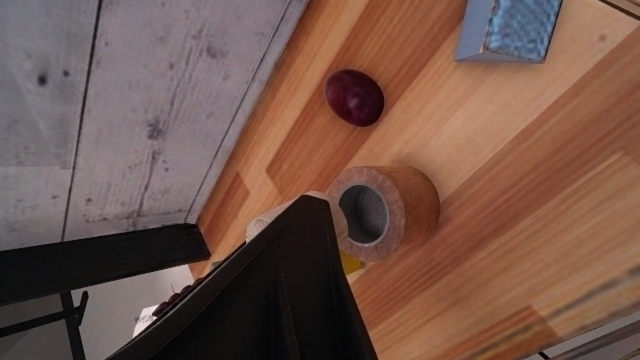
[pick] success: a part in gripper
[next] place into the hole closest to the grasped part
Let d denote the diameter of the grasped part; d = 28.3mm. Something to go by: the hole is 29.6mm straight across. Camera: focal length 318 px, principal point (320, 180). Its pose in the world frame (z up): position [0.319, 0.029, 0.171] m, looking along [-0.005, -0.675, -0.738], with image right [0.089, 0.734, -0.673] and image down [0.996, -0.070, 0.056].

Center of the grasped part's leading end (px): (321, 221)
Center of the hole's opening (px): (360, 214)
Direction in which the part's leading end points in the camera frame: [0.62, -0.30, 0.72]
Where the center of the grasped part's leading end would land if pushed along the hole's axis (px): (361, 212)
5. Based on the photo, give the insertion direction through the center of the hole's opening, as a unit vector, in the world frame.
[0.00, 0.00, -1.00]
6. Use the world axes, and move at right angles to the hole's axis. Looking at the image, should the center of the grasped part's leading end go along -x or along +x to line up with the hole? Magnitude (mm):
0.8 mm +x
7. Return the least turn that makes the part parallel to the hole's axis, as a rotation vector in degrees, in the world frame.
[0, -14, 0]
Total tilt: 14.2 deg
